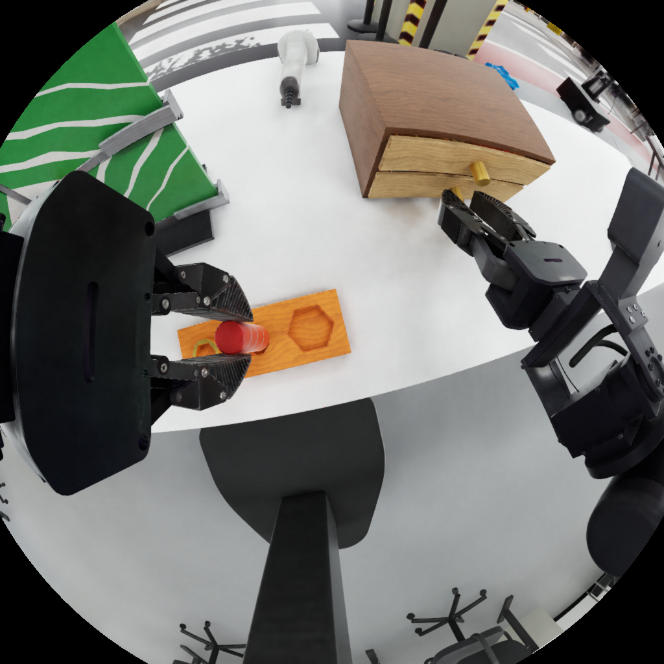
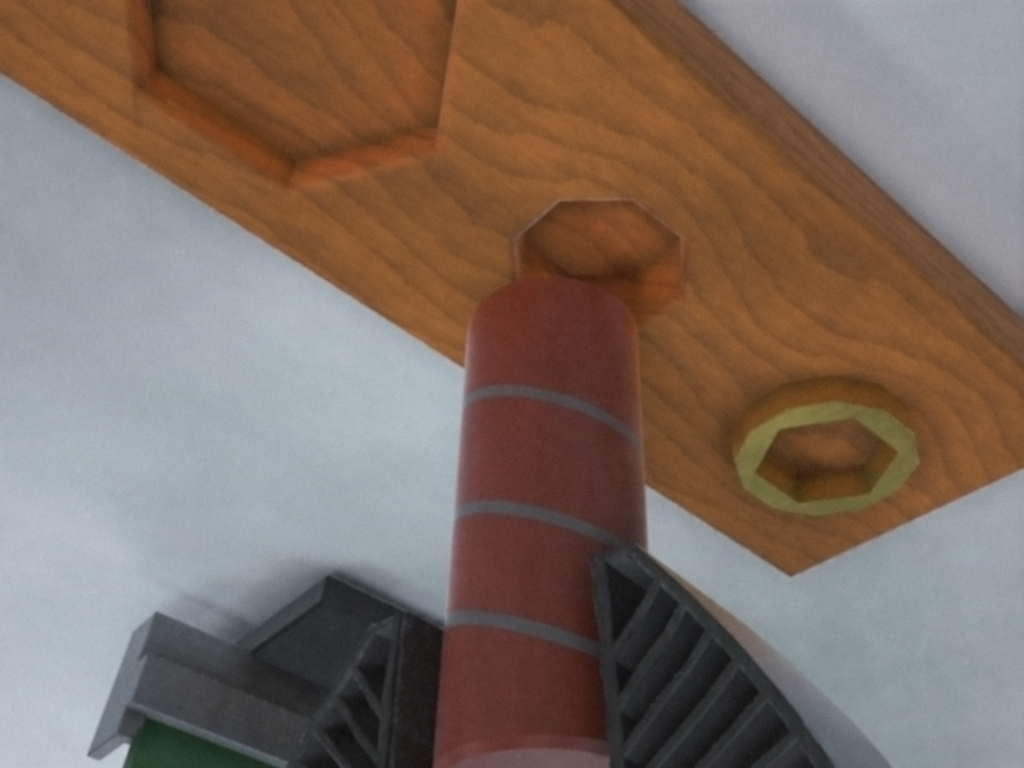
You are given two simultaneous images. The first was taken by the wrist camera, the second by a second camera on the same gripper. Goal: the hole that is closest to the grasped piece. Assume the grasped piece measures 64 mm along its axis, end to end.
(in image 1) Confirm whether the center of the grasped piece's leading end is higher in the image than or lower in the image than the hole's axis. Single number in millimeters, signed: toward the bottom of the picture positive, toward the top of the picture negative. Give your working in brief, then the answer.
Leading end at (257,338), hole at (255,341)
Gap along the axis ≈ 16.5 mm
Pushed straight in, it lands at (261,338)
Its miss has a component of 3.6 px toward the top of the picture
Scale that way ≈ 1.01 px/mm
Offset = 3.6 / 1.01 = 3.6 mm
Answer: -3.6

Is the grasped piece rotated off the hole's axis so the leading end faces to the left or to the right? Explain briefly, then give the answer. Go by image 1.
Leading end at (257,338)
50 mm back along its center line: (236,337)
If it were straight, that would be at (242,337)
The difference has a component of 6.0 px to the left
At about 1.27 px/mm, that's 6.0 / 1.27 = 4.7 mm
Its tail end leans asin(4.7 / 50) = 5° that way, so its leading end points to the right
Answer: right

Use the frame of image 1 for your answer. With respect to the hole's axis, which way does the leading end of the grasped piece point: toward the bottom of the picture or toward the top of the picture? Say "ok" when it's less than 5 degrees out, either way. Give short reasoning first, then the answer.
Leading end at (257,338)
50 mm back along its center line: (236,337)
If it were straight, that would be at (242,337)
The difference has a component of 0.0 px toward the bottom of the picture
At about 1.35 px/mm, that's 0.0 / 1.35 = 0.0 mm
Its tail end leans asin(0.0 / 50) = 0° that way
Answer: ok
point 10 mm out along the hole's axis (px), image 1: (253,341)
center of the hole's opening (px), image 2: (598,271)
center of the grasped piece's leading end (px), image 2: (552,331)
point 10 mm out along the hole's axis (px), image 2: (596,315)
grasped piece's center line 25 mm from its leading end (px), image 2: (550,477)
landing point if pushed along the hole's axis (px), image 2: (558,256)
